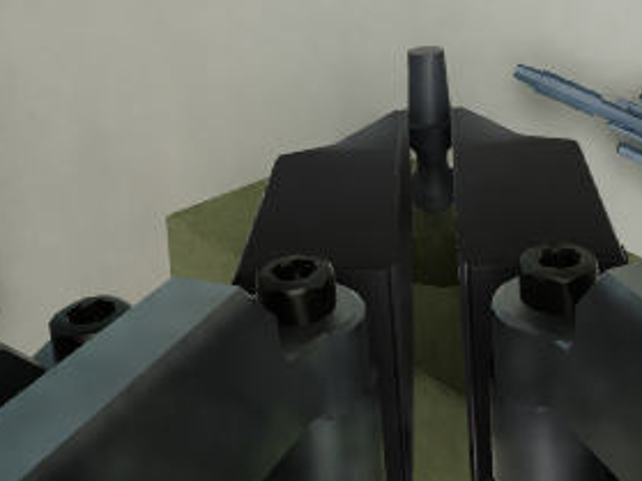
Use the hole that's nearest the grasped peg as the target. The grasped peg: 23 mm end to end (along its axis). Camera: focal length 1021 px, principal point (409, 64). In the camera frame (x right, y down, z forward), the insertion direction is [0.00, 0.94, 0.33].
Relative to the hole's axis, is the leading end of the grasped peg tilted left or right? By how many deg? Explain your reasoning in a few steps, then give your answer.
Leading end at (435, 212)
20 mm back along its center line: (427, 72)
If it were straight, that would be at (437, 75)
The difference has a component of 9.8 px left
At about 7.63 px/mm, that's 9.8 / 7.63 = 1.3 mm
Its tail end leans asin(1.3 / 20) = 4° that way, so its leading end points right
=> right, 4°
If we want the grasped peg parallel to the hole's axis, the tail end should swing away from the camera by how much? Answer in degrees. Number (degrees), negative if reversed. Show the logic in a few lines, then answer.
Leading end at (435, 212)
20 mm back along its center line: (427, 72)
If it were straight, that would be at (437, 75)
The difference has a component of 3.2 px away from the camera
At about 2.6 px/mm, that's 3.2 / 2.6 = 1.2 mm
Its tail end leans asin(1.2 / 20) = 3° that way, so its leading end points toward the camera
=> -3
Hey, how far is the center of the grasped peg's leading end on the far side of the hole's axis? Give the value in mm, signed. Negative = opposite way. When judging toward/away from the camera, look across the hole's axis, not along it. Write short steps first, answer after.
Leading end at (435, 212), hole at (441, 259)
Gap along the axis ≈ 1.6 mm
Pushed straight in, it lands at (435, 222)
Its miss has a component of 36.6 px away from the camera
Scale that way ≈ 3.72 px/mm
Offset = 36.6 / 3.72 = 9.8 mm
=> 9.8
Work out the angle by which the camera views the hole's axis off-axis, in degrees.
60°
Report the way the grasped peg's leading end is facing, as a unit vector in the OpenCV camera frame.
[0.06, 0.96, 0.27]
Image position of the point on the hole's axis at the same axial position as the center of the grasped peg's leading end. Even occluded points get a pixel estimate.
(441, 248)
